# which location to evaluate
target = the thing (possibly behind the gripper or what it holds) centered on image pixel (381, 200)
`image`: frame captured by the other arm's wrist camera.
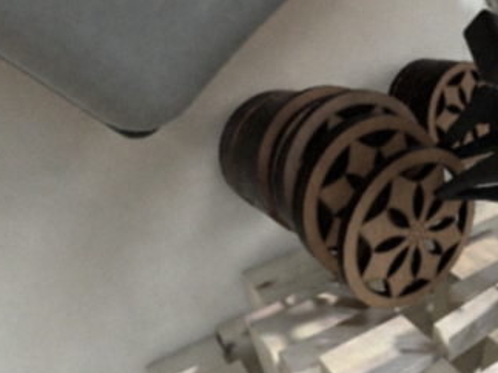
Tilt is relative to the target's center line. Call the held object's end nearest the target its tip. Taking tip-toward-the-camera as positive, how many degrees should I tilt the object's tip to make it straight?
-2 degrees

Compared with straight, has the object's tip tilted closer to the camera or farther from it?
Closer to the camera.

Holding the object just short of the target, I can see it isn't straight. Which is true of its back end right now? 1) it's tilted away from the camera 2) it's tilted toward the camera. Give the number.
1

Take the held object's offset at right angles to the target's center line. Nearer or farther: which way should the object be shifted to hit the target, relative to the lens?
Nearer

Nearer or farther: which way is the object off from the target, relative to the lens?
Farther

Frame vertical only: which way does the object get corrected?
Toward the top

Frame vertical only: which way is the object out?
Toward the bottom
